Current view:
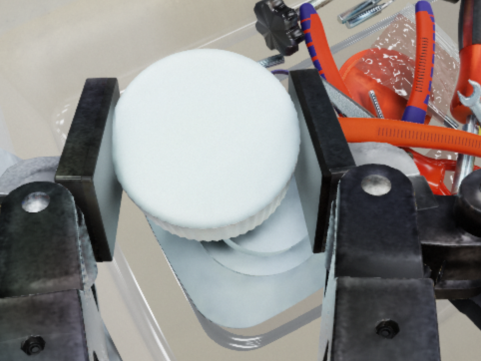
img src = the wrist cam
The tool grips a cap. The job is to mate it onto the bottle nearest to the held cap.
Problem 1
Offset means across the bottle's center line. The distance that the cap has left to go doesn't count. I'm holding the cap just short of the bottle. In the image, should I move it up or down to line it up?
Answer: down
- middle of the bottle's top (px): (266, 198)
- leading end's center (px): (208, 158)
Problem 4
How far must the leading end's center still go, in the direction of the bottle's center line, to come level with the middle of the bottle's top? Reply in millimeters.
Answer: Unclear from nearly end-on: about 0 to 14 mm. A side view would help.
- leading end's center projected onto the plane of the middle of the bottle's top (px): (208, 167)
